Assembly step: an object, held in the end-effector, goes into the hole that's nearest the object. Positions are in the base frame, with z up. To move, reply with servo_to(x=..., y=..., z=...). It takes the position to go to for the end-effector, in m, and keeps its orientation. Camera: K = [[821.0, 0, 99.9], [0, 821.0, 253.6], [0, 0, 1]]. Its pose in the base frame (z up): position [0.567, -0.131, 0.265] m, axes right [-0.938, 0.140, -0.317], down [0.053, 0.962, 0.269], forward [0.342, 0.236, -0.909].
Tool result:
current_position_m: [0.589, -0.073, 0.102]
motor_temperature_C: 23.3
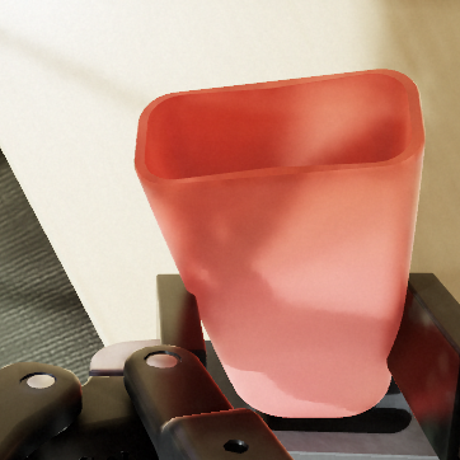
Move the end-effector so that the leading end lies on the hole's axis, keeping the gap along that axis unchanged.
servo_to(x=0.585, y=-0.073, z=0.101)
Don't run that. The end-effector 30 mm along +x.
servo_to(x=0.619, y=-0.073, z=0.102)
